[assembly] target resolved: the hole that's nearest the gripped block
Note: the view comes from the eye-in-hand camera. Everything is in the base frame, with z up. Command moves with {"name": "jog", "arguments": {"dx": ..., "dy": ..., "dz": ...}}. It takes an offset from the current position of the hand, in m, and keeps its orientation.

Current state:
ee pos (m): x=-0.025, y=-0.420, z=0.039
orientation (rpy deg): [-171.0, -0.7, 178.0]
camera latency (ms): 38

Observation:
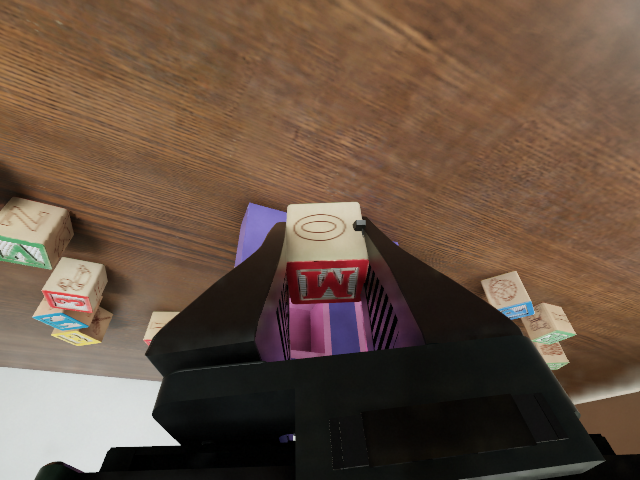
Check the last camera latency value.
38 ms

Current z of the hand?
0.039

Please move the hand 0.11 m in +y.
{"name": "jog", "arguments": {"dx": 0.000, "dy": 0.110, "dz": 0.000}}
